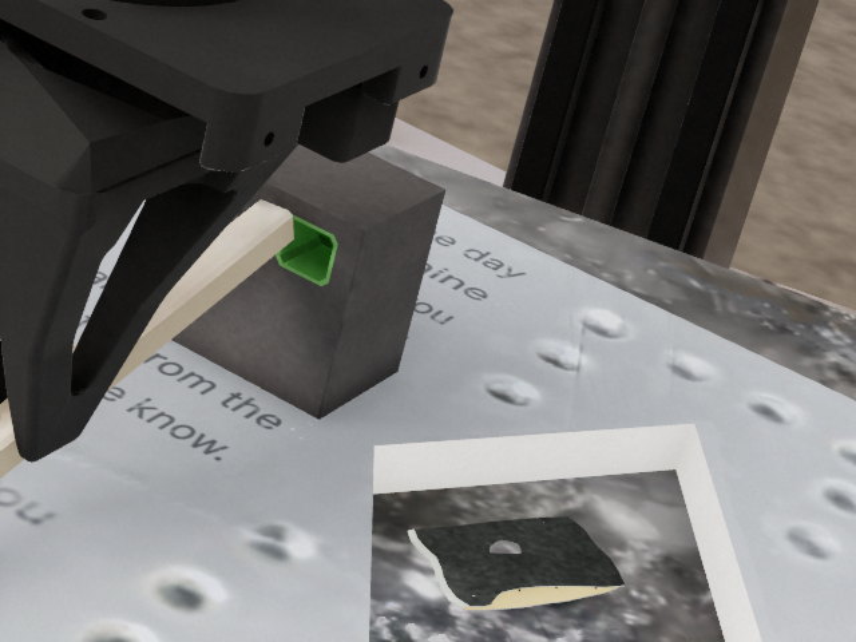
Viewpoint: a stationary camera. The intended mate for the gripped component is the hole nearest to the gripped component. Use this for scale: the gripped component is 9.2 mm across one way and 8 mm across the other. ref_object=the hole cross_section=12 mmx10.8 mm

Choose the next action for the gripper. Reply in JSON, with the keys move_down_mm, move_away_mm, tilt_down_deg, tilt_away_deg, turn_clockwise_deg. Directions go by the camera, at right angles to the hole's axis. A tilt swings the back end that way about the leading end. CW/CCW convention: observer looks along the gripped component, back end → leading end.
{"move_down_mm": 8.4, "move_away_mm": -0.6, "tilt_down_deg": -10, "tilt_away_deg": -11, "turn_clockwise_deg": 6}

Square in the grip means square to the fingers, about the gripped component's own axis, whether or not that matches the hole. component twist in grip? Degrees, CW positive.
-6°

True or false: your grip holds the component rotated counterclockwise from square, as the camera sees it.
True
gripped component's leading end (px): [275, 220]
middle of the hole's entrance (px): [306, 250]
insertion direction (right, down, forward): [0.51, -0.30, 0.81]
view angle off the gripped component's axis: 50°
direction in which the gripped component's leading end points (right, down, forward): [0.56, -0.51, 0.66]
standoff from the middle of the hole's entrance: 4.2 mm
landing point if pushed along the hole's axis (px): [287, 215]
